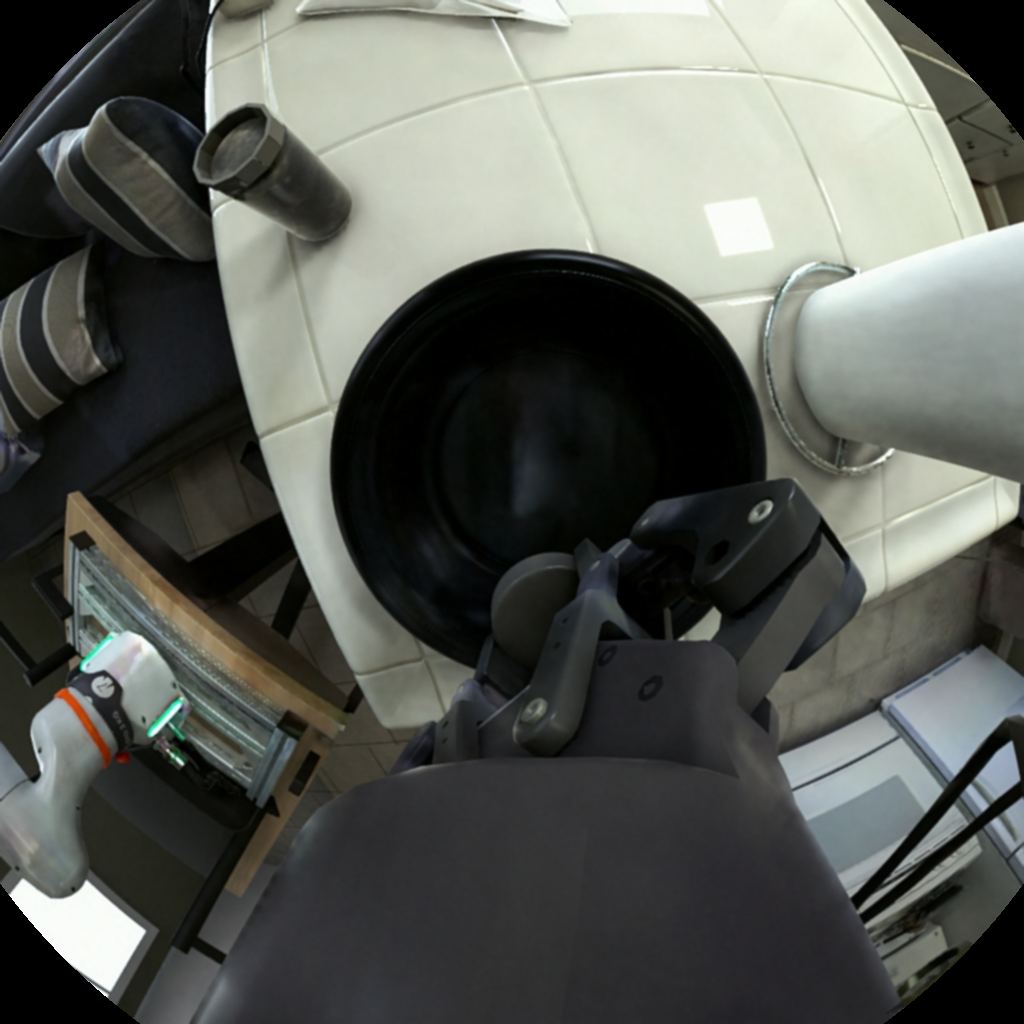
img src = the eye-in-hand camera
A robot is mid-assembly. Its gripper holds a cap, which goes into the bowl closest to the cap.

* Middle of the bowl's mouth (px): (556, 488)
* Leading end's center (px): (550, 606)
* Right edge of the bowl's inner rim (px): (747, 465)
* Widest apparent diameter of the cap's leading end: 117 px
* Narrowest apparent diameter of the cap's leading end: 101 px
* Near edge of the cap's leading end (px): (543, 552)
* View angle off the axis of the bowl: 12°
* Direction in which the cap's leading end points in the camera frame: [-0.06, -0.27, 0.96]
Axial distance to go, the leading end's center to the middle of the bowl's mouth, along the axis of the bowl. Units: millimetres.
Can't tell exactly from nearly end-on: probably 1 to 18 mm. A side view would help.
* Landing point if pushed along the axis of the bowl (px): (549, 597)
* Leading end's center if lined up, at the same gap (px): (558, 493)
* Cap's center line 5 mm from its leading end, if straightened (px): (550, 612)
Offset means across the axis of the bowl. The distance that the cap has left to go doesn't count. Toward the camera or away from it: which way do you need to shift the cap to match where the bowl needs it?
Toward
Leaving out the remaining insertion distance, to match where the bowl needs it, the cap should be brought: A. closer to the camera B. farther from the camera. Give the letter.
A
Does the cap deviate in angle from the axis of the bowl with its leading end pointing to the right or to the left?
Left
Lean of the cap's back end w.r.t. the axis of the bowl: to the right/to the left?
Right
